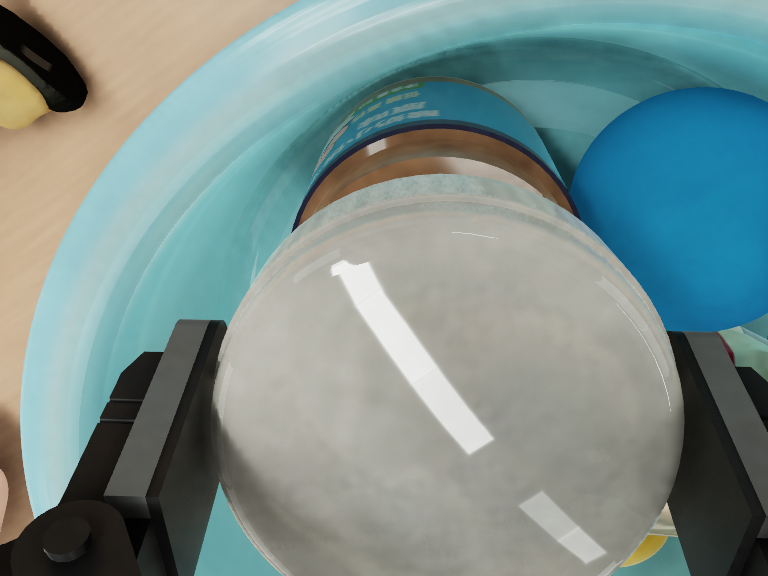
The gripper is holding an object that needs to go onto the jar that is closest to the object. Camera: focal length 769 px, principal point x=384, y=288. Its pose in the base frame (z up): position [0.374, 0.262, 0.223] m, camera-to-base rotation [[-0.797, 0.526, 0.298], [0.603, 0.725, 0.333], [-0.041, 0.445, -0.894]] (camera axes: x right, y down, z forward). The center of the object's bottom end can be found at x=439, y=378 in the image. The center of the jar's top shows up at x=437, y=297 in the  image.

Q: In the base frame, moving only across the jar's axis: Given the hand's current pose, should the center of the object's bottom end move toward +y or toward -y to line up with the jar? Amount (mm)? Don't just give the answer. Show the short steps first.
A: Move to the right ≈ 0.2 mm, along [-0.84, 0.55, 0.00]
Move away from the viewer ≈ 3.6 mm, along [0.55, 0.84, 0.00]
y: 0.2 × 0.55 + 3.6 × 0.84 = 3.1 mm
Answer: +y, 3.1 mm
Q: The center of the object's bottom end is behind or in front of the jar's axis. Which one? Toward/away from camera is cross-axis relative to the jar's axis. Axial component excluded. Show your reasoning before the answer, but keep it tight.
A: Leading end at x=439, y=378, jar at x=437, y=297
Gap along the axis ≈ 37.1 mm
Pushed straight on, it lands at x=435, y=282
Its miss has a component of 14.9 px toward the viewer
Scale that way ≈ 4.19 px/mm
Offset = 14.9 / 4.19 = 3.6 mm
Answer: in front
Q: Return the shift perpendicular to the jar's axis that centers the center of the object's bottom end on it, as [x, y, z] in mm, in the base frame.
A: [1.7, 3.1, 0.0]
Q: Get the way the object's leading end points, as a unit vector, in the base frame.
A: [0.08, 0.10, -0.99]
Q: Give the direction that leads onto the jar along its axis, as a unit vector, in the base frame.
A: [0.00, 0.00, -1.00]
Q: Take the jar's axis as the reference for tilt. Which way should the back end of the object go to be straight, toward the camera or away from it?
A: Away from the camera, by 7°.
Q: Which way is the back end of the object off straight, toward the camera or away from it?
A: Toward the camera, by 7°.
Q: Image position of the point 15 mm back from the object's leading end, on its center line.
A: x=442, y=422
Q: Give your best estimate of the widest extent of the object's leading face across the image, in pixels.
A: 416 px
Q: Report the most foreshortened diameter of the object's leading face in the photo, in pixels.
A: 375 px
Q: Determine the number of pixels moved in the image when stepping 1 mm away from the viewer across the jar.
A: 4.2
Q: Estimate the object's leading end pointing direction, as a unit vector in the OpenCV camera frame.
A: [0.03, -0.33, 0.94]
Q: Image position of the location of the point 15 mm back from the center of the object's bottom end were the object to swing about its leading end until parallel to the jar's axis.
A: x=441, y=433
